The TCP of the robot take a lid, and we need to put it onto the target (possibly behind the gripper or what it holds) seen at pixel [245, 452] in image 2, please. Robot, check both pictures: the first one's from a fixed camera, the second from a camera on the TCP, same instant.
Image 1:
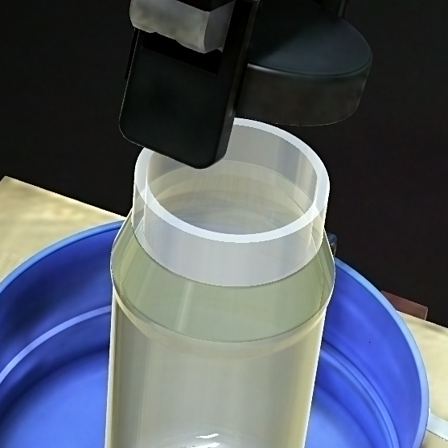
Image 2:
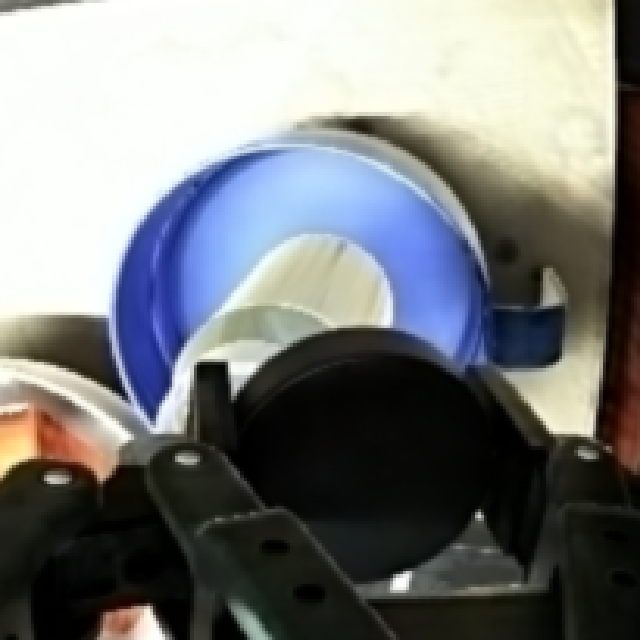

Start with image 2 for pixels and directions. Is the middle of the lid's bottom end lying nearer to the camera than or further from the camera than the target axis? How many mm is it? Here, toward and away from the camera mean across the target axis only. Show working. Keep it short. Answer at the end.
Image 2: leading end at (352, 447), target at (245, 452)
Image 1: leading end at (246, 69), target at (232, 177)
Let g be the gap along the axis, d the offset away from image 2's camera, and s the offset to the right in image 2
s ≈ 19.2 mm
In image 2 it looks -9.9 mm out along the axis: 0.51 g + 0.85 d - 0.09 s = -9.9
In image 1 it looks 23.1 mm out along the axis: 0.77 g - 0.41 d + 0.49 s = 23.1
Solving: g = 9.6 mm, d = -15.4 mm
=> Nearer, 15.4 mm
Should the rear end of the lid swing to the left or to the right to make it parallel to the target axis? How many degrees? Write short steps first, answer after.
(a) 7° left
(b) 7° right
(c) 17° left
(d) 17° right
Leading end at (352, 447)
10 mm back along its center line: (361, 477)
If it were straight, that would be at (345, 473)
The difference has a component of 16.6 px to the right
At about 5.57 px/mm, that's 16.6 / 5.57 = 3.0 mm
Its rear end leans asin(3.0 / 10) = 17° that way, so its leading end points to the left
=> c
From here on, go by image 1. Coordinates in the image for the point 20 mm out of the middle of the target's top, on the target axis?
(240, 100)
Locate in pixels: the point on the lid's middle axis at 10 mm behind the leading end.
(259, 27)
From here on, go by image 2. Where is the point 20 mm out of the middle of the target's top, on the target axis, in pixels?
(220, 500)
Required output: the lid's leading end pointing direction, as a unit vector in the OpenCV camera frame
[0.05, -0.42, 0.90]
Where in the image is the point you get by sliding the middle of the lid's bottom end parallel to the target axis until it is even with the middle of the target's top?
(358, 425)
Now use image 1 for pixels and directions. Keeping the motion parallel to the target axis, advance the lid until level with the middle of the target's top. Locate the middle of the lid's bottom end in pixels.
(242, 105)
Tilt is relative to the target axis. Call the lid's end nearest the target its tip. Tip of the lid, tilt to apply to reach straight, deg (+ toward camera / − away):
-14°
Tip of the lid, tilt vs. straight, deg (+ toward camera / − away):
14°
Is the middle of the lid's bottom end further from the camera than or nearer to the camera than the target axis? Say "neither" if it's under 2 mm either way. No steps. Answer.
Further
